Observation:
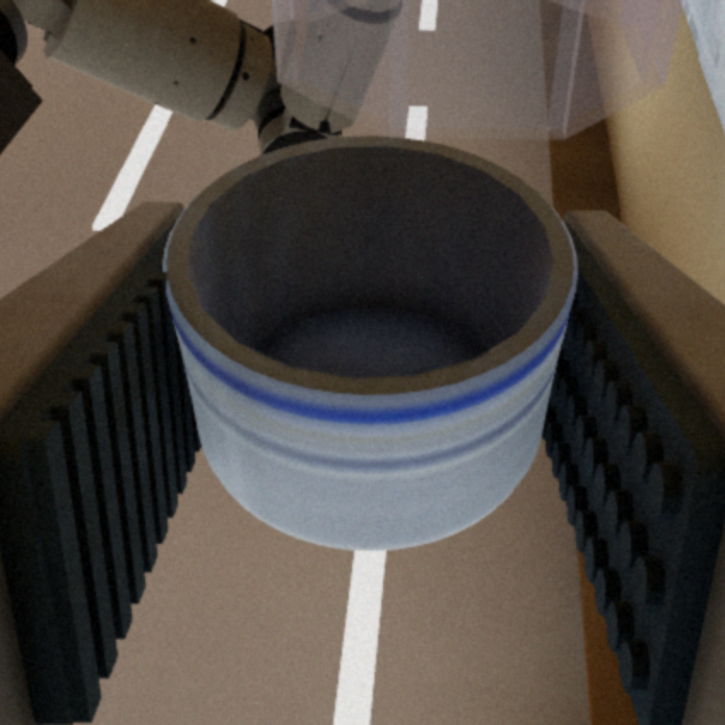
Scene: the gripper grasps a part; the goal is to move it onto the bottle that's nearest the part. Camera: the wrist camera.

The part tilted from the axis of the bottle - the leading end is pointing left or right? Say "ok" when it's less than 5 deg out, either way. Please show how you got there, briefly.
Leading end at [370, 248]
20 mm back along its center line: [370, 414]
If it were straight, that would be at [372, 427]
The difference has a component of 2.1 px left
At about 10.25 px/mm, that's 2.1 / 10.25 = 0.2 mm
Its rear end leans asin(0.2 / 20) = 1° that way, so its leading end points right
Final answer: ok

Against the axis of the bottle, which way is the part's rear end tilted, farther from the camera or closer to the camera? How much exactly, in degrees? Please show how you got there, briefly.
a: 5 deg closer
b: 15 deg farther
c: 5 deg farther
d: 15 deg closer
Leading end at [370, 248]
20 mm back along its center line: [370, 414]
If it were straight, that would be at [372, 427]
The difference has a component of 12.3 px farther from the camera
At about 6.96 px/mm, that's 12.3 / 6.96 = 1.8 mm
Its rear end leans asin(1.8 / 20) = 5° that way, so its leading end points closer to the camera
Final answer: c

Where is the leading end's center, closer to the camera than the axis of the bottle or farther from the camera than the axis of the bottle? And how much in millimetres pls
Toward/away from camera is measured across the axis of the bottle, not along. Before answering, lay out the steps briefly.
Leading end at [370, 248], bottle at [469, 51]
Gap along the axis ≈ 15.1 mm
Pushed straight on, it lands at [369, 62]
Its miss has a component of 13.0 px closer to the camera
Scale that way ≈ 5.89 px/mm
Offset = 13.0 / 5.89 = 2.2 mm
Final answer: Closer, 2.2 mm

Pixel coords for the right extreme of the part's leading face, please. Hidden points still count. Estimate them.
[578, 255]

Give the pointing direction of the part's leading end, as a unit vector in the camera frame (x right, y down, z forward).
[0.01, -0.62, -0.79]

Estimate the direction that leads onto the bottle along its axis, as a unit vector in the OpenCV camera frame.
[0.01, -0.69, -0.73]
